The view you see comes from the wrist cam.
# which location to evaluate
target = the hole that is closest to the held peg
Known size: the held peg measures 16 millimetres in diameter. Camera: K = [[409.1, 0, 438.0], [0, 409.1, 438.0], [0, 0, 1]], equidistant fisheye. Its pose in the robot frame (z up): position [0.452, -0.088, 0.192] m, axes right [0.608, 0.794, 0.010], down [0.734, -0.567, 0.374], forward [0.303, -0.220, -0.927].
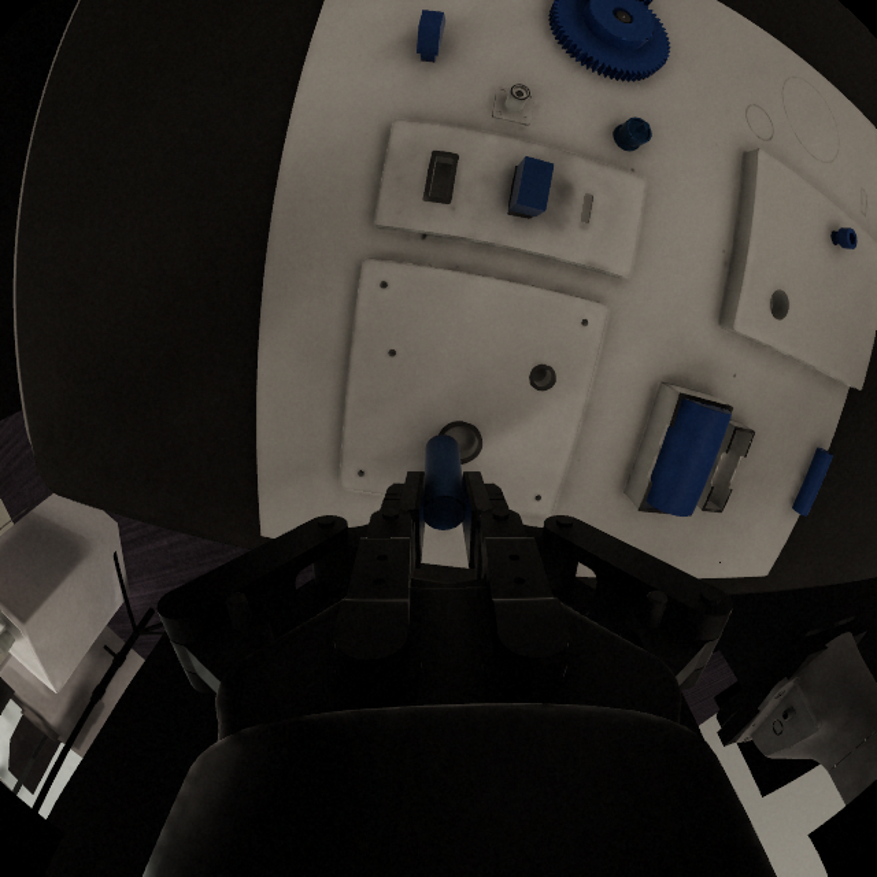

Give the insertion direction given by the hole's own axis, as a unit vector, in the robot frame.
[0.00, 0.00, -1.00]
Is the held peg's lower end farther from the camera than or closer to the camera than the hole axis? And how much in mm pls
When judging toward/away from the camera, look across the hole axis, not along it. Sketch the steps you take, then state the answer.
Leading end at [442, 449], hole at [459, 443]
Gap along the axis ≈ 1.3 mm
Pushed straight in, it lands at [442, 448]
Its miss has a component of 3.0 px farther from the camera
Scale that way ≈ 1.95 px/mm
Offset = 3.0 / 1.95 = 1.5 mm
=> Farther, 1.5 mm
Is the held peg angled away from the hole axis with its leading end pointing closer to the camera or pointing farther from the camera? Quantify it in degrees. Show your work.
Leading end at [442, 449]
30 mm back along its center line: [443, 484]
If it were straight, that would be at [443, 478]
The difference has a component of 5.4 px farther from the camera
At about 2.18 px/mm, that's 5.4 / 2.18 = 2.5 mm
Its tail end leans asin(2.5 / 30) = 5° that way, so its leading end points closer to the camera
=> Closer, 5°
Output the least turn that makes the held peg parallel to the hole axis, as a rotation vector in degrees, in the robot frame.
[-3, -4, 0]
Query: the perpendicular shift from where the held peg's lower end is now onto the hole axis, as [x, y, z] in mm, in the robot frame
[3.1, 7.9, 0.0]
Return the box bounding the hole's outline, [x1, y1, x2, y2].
[441, 426, 477, 459]
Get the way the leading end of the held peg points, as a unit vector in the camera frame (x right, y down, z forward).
[0.00, -0.45, 0.89]
